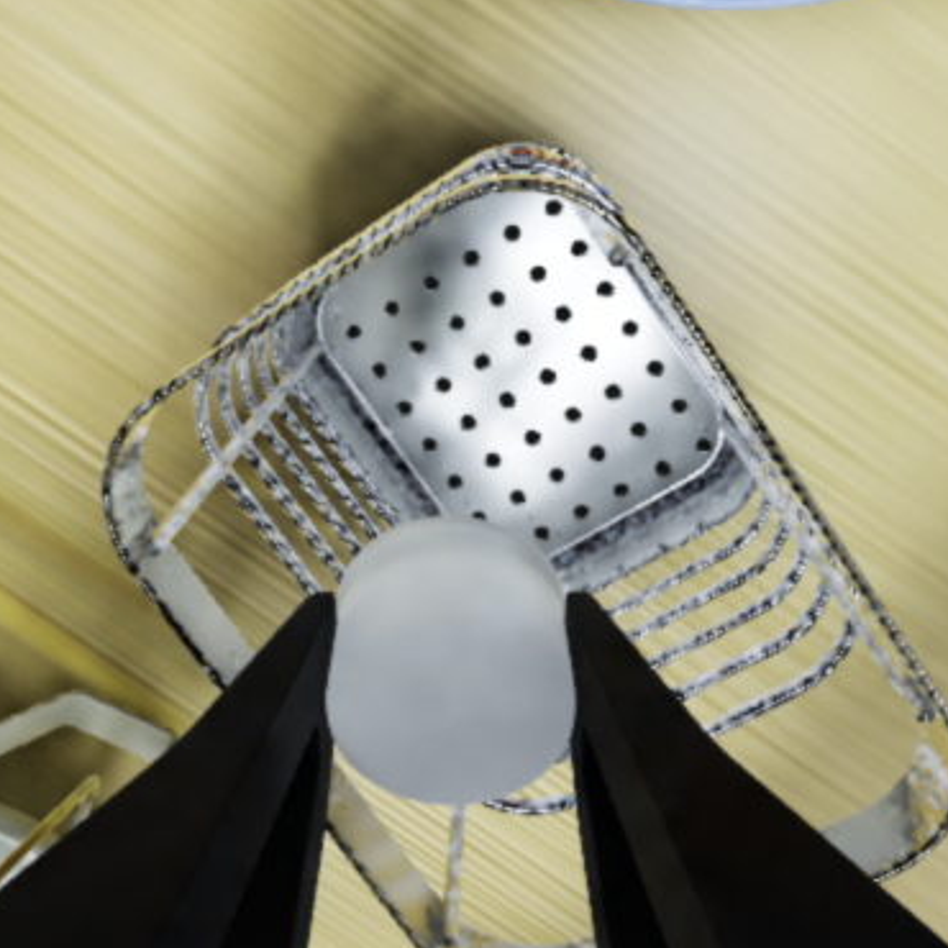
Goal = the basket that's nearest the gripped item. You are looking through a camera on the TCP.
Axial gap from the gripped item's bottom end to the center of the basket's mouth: 19.6 mm
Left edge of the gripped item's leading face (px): (337, 604)

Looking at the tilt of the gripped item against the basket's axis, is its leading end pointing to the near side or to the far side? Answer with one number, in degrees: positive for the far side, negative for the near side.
-9
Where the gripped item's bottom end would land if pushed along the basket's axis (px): (459, 533)
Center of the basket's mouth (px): (522, 512)

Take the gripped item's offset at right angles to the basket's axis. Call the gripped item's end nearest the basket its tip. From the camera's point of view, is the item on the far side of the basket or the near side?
The far side

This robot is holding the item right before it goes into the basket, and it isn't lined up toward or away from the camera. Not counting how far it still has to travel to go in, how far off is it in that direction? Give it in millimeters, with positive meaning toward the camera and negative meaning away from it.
-4.4 mm
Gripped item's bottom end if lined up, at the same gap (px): (525, 583)
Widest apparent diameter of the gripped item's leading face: 227 px
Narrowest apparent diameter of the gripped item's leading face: 179 px
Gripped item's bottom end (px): (451, 607)
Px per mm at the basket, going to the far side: 5.7
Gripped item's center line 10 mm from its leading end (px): (450, 666)
